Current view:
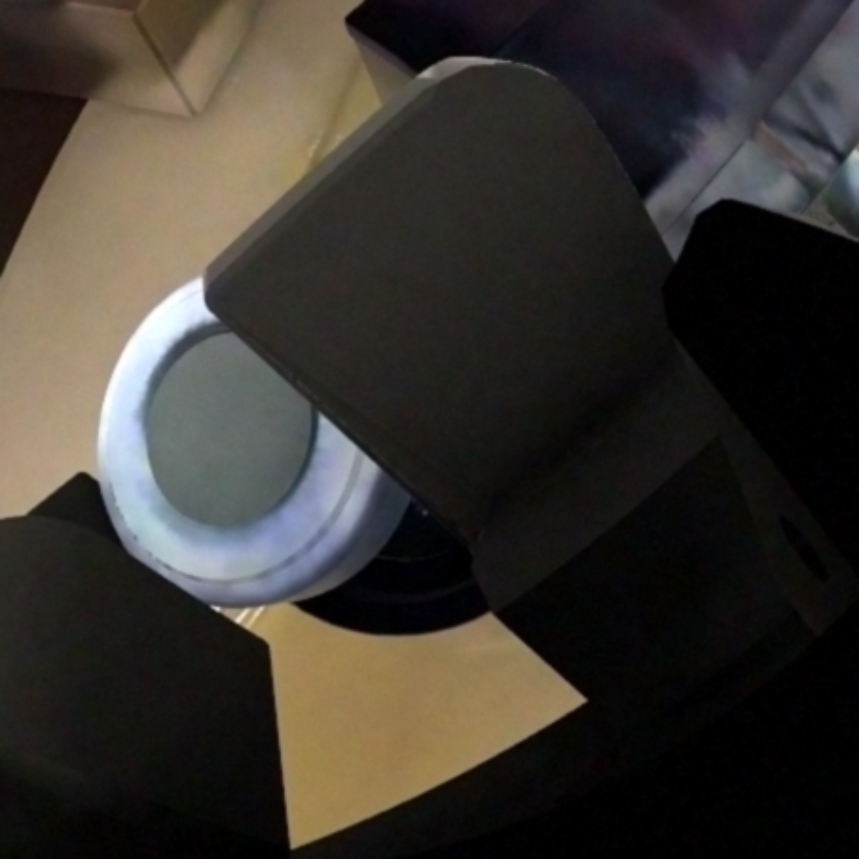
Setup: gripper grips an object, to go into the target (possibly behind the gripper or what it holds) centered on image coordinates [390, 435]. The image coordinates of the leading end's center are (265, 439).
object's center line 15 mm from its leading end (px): (220, 426)
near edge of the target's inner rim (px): (553, 488)
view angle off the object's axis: 31°
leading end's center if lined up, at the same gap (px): (384, 432)
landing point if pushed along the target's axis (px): (276, 442)
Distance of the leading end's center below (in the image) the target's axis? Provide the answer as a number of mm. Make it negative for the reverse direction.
8.1
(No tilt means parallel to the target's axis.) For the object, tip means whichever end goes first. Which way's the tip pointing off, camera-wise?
Toward the camera.
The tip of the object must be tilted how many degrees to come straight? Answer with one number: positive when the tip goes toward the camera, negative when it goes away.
-9°
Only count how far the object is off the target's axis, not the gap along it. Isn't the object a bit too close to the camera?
No
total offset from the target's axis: 22.1 mm
